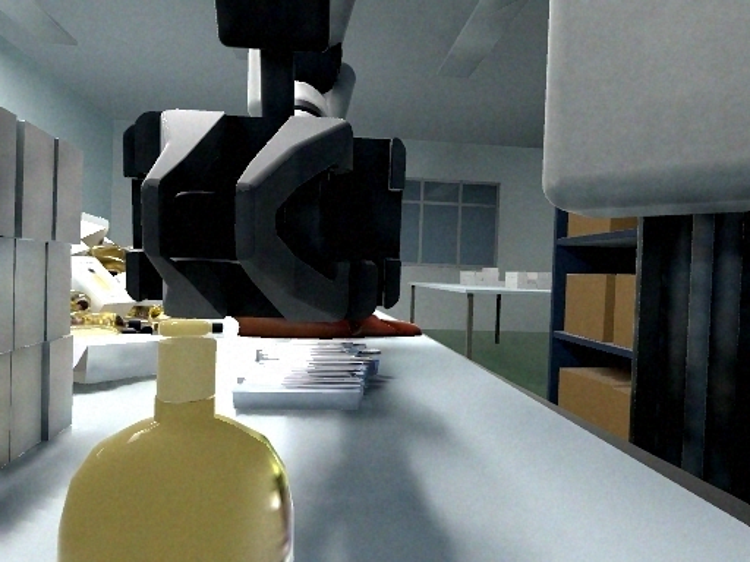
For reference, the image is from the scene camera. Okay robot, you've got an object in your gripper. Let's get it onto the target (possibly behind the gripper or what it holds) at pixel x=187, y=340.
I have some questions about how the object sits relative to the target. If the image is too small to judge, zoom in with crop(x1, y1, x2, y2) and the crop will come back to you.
crop(60, 170, 300, 410)
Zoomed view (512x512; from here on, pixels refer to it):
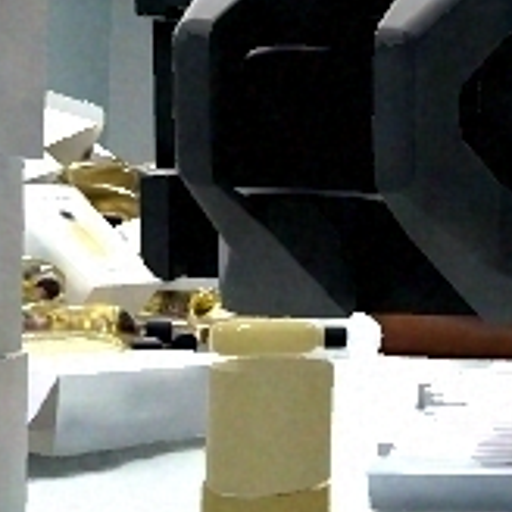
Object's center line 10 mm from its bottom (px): (319, 99)

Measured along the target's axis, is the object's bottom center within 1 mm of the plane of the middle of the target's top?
No
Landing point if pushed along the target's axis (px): (310, 361)
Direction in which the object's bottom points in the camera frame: [-0.03, 1.00, -0.03]
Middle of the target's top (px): (272, 364)

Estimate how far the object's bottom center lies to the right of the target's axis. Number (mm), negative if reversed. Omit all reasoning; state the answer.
3.6

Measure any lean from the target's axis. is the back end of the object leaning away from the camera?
yes

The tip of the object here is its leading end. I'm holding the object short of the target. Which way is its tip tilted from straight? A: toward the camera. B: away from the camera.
A
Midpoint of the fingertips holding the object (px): (290, 106)
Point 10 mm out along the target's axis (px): (275, 262)
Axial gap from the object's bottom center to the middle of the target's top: 16.4 mm
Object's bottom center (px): (315, 198)
